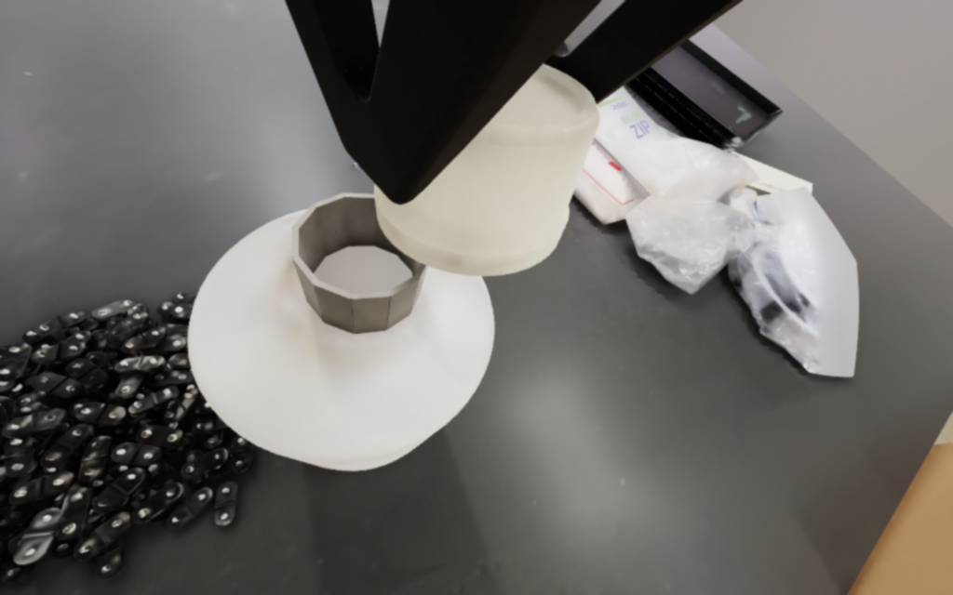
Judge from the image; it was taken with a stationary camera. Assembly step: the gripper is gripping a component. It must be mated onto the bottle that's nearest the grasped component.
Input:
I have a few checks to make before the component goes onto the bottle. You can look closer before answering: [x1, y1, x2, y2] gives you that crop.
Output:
[150, 0, 630, 480]
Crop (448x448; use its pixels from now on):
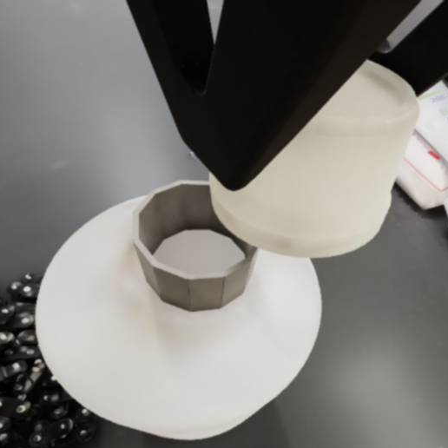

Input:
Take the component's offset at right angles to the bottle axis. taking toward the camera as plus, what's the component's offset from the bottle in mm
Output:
-1.9 mm

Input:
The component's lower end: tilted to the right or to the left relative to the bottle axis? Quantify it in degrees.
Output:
9° right

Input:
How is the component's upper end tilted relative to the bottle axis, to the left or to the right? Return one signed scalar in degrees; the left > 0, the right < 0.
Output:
9

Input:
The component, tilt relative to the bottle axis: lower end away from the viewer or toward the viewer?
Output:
Toward
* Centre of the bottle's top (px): [200, 225]
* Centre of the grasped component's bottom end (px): [300, 198]
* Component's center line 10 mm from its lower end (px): [306, 160]
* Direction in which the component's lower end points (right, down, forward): [-0.14, 0.61, 0.78]
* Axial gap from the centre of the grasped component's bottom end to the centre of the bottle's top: 15.9 mm
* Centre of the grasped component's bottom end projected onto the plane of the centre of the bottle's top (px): [284, 238]
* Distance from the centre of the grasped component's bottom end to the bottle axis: 22.6 mm
